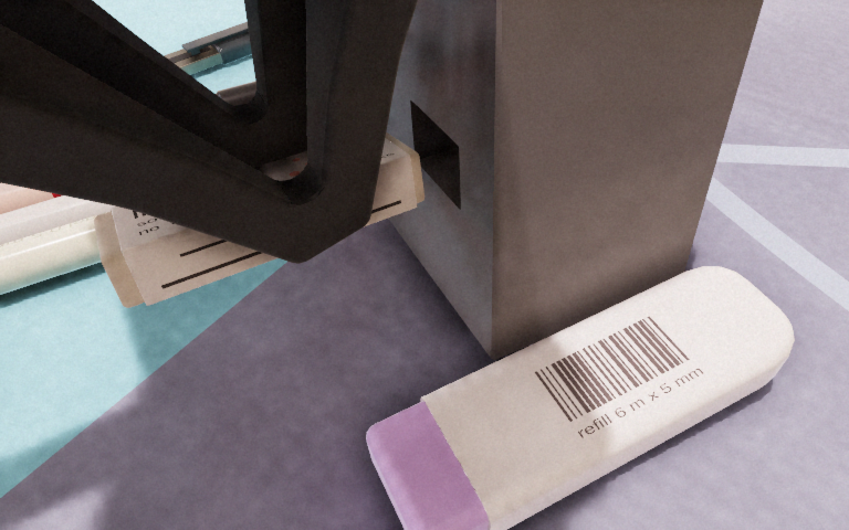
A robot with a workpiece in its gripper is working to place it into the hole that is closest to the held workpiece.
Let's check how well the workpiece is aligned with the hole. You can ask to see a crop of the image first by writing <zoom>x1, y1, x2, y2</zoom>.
<zoom>0, 0, 460, 460</zoom>
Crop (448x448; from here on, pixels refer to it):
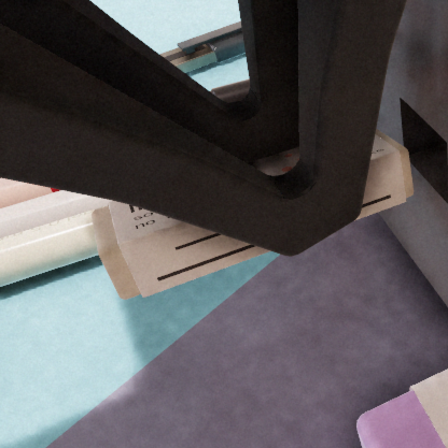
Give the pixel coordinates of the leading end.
(393, 158)
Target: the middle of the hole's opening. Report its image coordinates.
(423, 149)
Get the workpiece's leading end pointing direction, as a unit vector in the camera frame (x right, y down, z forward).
[0.87, -0.35, 0.34]
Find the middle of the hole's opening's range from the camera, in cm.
11.6 cm
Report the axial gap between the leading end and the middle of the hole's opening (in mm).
6.1
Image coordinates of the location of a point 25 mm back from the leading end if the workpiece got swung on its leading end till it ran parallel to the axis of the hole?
(261, 199)
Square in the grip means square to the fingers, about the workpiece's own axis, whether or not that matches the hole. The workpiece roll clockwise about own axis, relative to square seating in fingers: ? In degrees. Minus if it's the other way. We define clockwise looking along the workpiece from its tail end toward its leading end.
-17
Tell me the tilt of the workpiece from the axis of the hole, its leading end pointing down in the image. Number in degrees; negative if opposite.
-1
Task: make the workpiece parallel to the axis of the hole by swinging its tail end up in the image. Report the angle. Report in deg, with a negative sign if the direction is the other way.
1
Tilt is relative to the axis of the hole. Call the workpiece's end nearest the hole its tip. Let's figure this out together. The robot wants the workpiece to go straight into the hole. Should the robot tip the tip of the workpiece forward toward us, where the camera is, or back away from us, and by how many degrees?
Forward toward us, 3 degrees.
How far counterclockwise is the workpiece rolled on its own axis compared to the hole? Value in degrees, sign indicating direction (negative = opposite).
8
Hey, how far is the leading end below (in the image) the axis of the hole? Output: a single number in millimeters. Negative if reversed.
-0.1
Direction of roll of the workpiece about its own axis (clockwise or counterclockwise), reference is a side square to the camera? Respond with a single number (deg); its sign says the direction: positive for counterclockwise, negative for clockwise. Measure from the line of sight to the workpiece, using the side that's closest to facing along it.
-26
